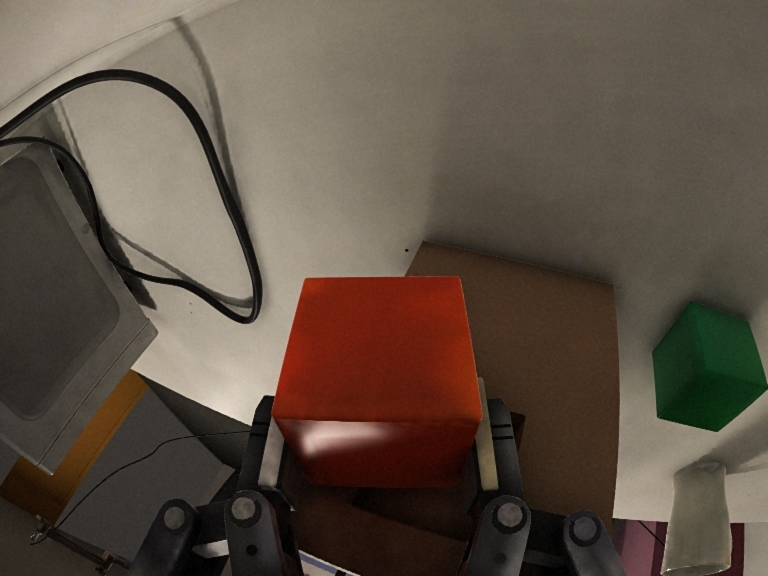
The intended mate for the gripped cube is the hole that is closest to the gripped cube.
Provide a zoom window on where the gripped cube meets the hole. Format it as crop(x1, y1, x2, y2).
crop(160, 146, 590, 576)
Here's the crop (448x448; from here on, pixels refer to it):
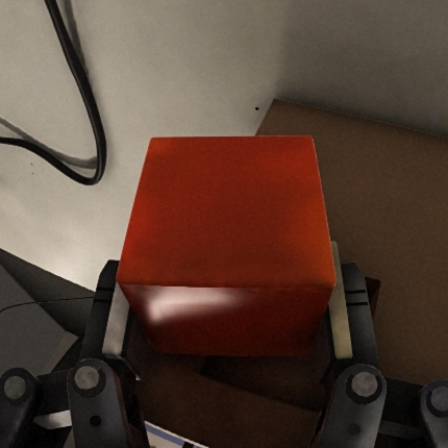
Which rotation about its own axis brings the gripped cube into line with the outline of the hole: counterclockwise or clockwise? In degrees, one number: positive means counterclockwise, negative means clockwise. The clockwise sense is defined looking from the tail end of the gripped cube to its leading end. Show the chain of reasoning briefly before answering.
Across its leading end, its midline runs from (164, 287) to (304, 288)
Matched to the hole, that would run from (170, 268) to (302, 309)
So it's rolled about 20° counterclockwise
Final answer: -20
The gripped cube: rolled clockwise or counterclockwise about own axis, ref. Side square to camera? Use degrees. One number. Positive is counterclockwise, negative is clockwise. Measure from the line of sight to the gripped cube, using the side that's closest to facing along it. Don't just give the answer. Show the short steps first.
Across its leading end, its midline runs from (164, 287) to (304, 288)
Square to the camera, that would run from (163, 293) to (304, 283)
So it's rolled about 5° clockwise
Final answer: -5
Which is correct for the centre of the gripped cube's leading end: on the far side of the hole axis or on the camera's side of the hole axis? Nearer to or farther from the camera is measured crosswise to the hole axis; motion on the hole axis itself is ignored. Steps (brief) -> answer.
Leading end at (234, 289), hole at (293, 326)
Gap along the axis ≈ 3.4 mm
Pushed straight in, it lands at (234, 293)
Its miss has a component of 29.3 px away from the camera
Scale that way ≈ 2.59 px/mm
Offset = 29.3 / 2.59 = 11.3 mm
Final answer: far side
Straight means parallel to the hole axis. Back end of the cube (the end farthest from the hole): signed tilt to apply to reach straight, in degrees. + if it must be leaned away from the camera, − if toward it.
-2°
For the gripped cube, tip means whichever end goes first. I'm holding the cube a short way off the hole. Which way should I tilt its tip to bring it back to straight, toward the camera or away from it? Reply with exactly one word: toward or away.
away
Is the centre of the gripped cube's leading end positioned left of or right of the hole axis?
left
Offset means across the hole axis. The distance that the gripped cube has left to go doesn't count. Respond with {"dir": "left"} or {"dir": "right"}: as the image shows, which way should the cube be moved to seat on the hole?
{"dir": "right"}
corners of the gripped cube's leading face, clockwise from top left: (172, 231), (299, 231), (309, 355), (155, 353)
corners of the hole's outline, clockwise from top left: (247, 244), (381, 280), (348, 420), (190, 371)
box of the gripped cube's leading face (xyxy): [155, 231, 309, 355]
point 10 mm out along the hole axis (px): (296, 315)
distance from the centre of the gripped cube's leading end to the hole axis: 24.2 mm
